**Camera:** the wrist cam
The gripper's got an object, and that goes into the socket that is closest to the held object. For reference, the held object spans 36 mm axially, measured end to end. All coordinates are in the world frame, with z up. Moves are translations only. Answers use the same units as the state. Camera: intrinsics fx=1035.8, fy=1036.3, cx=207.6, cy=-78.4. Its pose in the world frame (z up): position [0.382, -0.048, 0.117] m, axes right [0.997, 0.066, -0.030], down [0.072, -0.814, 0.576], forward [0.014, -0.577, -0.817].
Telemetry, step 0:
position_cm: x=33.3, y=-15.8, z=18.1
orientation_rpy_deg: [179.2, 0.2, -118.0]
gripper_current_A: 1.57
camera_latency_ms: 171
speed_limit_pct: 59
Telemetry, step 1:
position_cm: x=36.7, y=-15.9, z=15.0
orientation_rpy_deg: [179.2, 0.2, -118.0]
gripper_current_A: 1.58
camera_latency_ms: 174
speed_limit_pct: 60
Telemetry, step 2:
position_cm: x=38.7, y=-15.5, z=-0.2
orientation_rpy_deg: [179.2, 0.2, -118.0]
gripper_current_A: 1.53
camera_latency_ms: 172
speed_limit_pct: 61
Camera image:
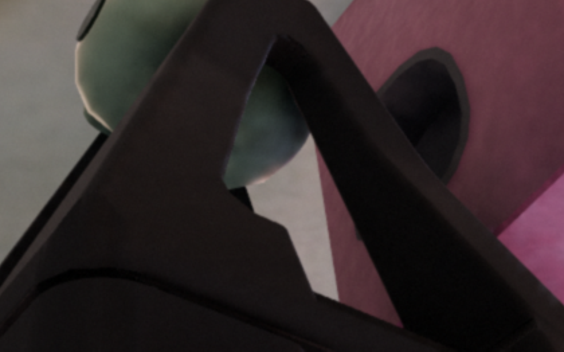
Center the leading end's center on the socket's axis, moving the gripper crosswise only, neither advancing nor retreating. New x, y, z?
x=38.7, y=-15.5, z=-1.0
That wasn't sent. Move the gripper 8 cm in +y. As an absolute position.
x=38.7, y=-7.5, z=-0.2
